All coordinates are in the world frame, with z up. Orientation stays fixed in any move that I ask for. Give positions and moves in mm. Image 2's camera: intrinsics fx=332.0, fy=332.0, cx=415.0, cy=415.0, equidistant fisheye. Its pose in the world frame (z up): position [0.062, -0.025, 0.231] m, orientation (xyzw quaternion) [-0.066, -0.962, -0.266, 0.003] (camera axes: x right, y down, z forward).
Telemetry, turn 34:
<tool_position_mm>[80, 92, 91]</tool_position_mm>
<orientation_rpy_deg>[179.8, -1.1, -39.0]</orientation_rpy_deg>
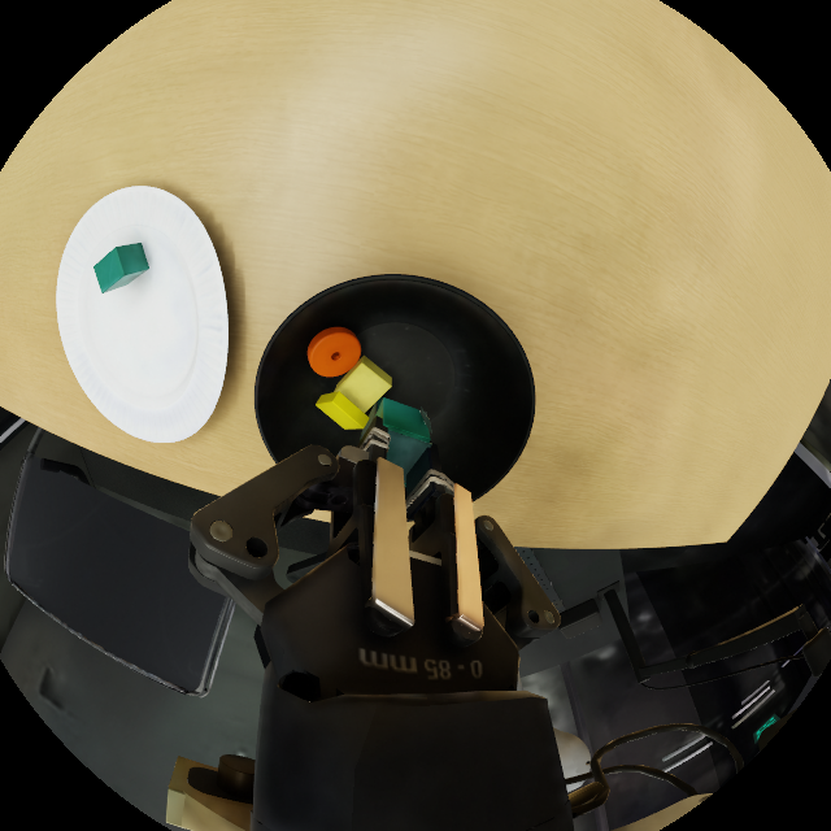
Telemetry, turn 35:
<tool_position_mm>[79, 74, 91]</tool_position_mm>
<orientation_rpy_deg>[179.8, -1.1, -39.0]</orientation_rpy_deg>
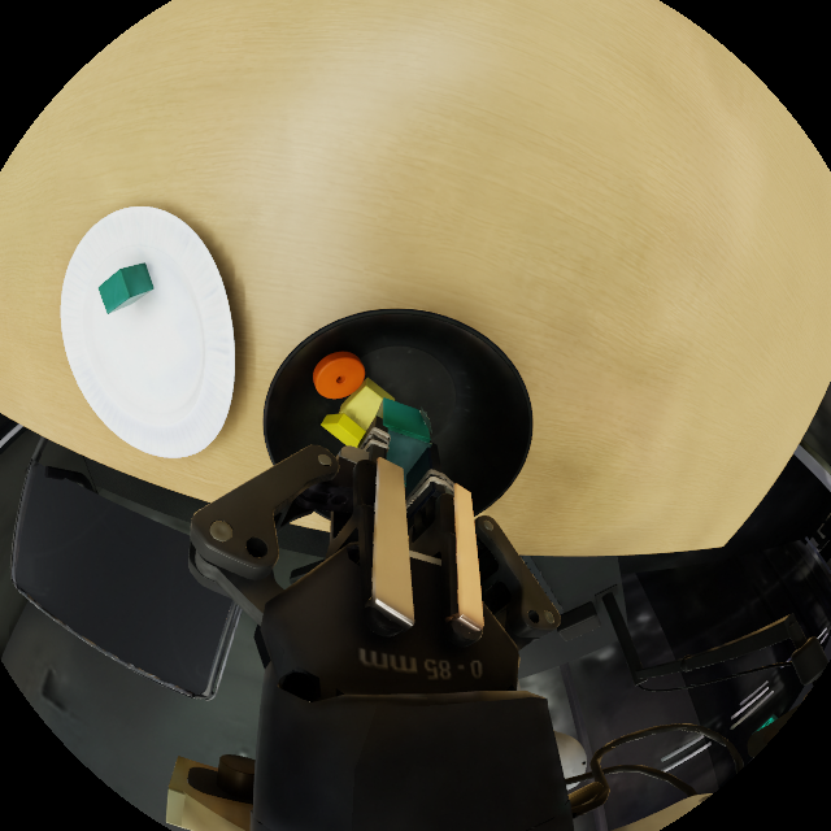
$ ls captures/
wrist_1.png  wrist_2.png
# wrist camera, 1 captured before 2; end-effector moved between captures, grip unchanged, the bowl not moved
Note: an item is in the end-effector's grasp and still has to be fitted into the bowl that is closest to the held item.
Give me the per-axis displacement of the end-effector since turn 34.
[-1, -18, 0]
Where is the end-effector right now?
[79, 74, 91]
